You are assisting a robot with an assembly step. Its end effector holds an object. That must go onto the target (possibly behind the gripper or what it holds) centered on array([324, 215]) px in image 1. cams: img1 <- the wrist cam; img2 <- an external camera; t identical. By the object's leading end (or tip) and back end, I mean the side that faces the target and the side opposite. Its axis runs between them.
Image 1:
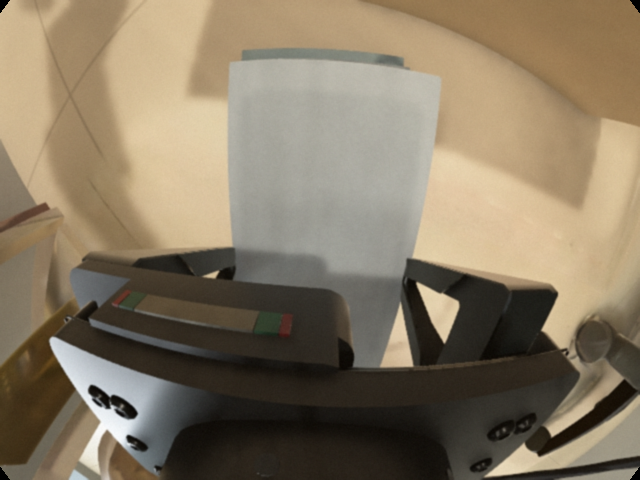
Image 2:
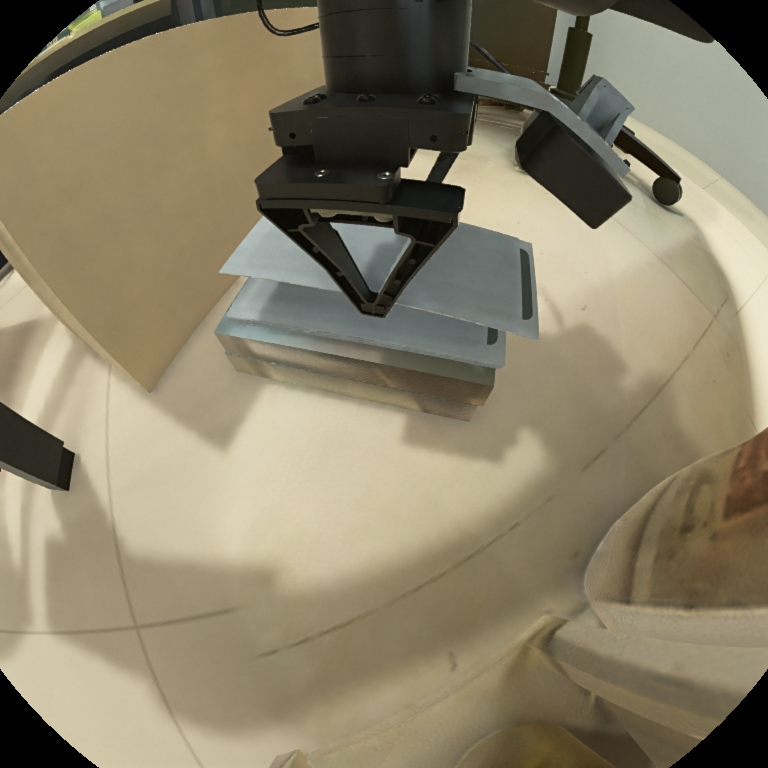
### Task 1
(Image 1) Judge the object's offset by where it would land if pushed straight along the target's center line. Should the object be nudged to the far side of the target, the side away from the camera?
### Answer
No
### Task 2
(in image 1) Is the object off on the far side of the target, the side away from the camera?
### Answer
Yes
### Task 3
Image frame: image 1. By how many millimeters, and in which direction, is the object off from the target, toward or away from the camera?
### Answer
14.2 mm away from the camera
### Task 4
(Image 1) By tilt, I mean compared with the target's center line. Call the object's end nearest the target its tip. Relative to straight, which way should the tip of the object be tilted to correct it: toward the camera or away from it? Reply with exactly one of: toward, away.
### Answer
away
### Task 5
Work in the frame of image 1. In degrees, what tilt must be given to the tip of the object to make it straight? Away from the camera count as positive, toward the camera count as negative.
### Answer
+4°
